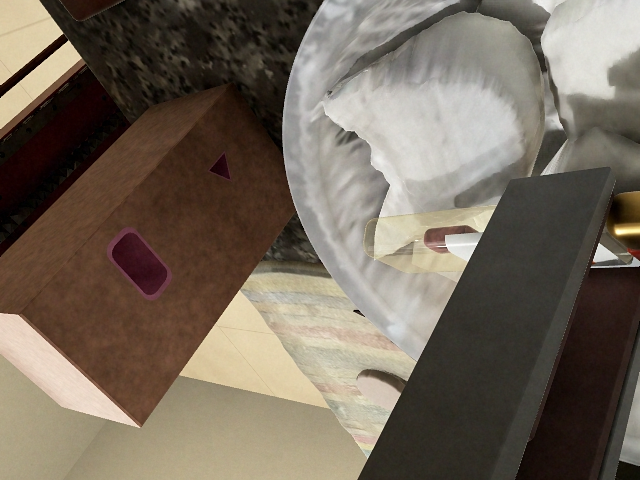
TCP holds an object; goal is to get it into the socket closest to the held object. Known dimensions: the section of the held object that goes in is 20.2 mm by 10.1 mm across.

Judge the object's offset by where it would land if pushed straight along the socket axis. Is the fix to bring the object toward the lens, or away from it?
Toward the lens, 14.9 mm.

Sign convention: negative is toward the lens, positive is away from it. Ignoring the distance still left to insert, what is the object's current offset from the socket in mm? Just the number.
14.9

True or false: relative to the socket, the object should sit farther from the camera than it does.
False

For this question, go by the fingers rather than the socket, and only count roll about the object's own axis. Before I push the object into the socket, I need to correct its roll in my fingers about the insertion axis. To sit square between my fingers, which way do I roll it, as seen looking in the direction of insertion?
Clockwise

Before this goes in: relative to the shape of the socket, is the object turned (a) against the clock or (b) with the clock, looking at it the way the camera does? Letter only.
a

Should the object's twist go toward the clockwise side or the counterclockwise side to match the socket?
clockwise

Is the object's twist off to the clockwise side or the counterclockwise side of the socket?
counterclockwise

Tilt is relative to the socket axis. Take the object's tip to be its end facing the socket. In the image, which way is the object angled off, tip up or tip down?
Tip down

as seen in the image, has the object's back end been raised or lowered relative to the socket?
it's been raised.

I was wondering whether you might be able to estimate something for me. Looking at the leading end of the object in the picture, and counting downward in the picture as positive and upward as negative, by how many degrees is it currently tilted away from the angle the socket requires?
+2°

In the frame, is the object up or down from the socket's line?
It's up from the line in the frame.
